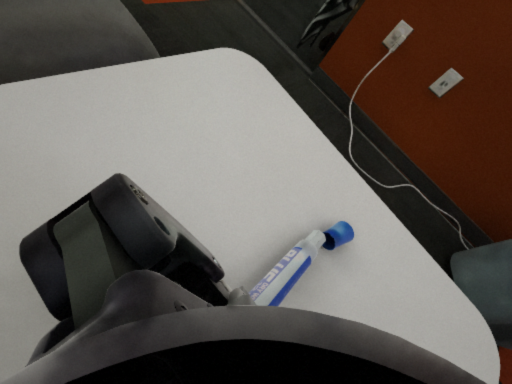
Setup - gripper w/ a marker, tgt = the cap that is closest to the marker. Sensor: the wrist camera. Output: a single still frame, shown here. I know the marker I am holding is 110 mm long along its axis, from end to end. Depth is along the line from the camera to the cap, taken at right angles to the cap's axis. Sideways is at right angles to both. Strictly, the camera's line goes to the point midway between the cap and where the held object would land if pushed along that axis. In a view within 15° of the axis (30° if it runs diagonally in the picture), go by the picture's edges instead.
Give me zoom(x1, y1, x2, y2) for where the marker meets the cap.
zoom(250, 200, 350, 300)
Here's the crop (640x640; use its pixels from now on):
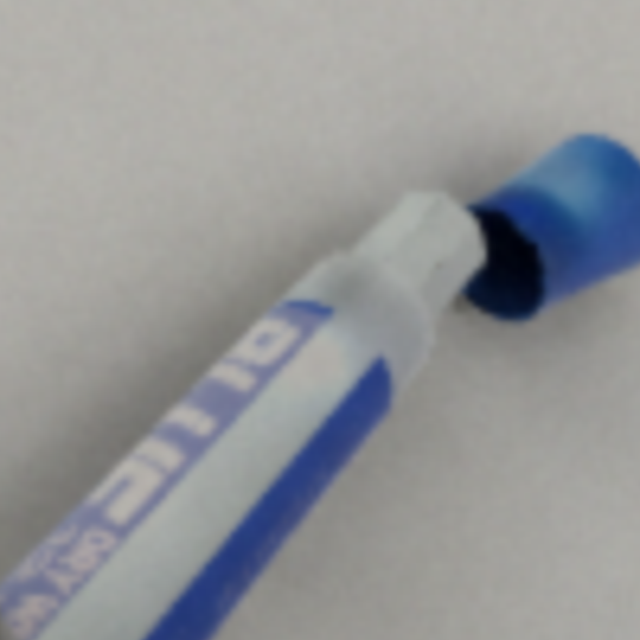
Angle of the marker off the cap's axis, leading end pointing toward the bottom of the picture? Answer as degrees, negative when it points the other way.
-12
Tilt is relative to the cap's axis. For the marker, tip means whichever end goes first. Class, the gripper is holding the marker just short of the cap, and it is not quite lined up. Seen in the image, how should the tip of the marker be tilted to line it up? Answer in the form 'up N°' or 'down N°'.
down 12°
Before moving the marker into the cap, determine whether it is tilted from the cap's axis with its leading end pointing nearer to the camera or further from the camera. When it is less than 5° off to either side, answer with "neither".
further
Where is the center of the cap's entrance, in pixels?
[494, 263]
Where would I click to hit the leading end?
[437, 236]
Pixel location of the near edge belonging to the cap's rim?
[531, 244]
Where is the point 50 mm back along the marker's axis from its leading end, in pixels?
[234, 467]
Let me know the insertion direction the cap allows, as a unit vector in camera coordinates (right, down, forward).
[0.78, -0.25, 0.57]
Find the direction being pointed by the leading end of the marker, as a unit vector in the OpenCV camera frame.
[0.59, -0.35, 0.73]
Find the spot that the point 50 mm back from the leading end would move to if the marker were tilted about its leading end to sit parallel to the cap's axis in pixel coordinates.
[135, 399]
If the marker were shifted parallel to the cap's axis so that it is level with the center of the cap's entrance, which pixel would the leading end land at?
[475, 216]
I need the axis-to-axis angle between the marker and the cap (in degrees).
15°
